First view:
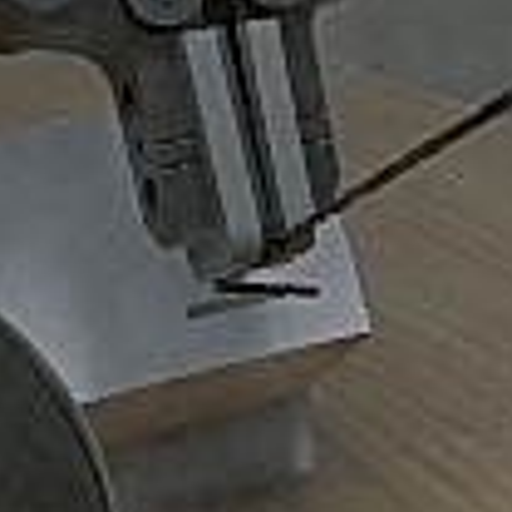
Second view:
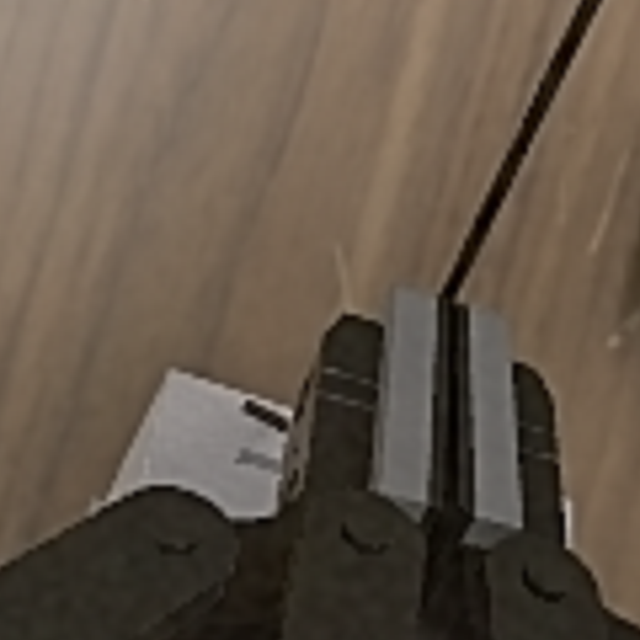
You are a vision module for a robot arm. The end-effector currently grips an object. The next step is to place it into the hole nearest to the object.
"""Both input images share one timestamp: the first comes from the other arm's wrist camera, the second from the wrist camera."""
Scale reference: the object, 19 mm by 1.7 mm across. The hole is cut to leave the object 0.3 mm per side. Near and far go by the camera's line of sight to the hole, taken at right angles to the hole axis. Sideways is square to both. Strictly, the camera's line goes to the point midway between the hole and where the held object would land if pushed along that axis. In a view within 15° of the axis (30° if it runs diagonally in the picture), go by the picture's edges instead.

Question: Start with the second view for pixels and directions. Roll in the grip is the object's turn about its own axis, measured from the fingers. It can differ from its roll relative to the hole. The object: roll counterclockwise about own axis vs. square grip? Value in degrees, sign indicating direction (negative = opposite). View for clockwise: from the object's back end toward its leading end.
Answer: -15
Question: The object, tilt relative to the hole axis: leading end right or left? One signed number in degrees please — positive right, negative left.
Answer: 6
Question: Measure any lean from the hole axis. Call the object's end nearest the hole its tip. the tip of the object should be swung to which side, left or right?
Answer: left
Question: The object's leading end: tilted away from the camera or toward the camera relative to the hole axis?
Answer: toward
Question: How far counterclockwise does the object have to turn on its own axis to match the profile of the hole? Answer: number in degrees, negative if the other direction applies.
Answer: 15
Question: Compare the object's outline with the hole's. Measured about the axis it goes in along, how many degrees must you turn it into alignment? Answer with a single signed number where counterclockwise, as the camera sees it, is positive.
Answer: +15 degrees
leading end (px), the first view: [263, 290]
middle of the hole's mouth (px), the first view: [239, 301]
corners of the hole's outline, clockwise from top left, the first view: [183, 307], [291, 282], [295, 295], [187, 320]
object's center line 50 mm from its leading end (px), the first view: [371, 225]
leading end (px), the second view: [303, 443]
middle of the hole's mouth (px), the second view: [305, 476]
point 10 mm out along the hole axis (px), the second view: [332, 434]
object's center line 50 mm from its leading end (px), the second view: [431, 151]
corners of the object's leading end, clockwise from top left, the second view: [243, 409], [367, 469], [363, 477], [238, 417]
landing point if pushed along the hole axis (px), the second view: [288, 467]
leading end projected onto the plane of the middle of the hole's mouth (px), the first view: [255, 300]
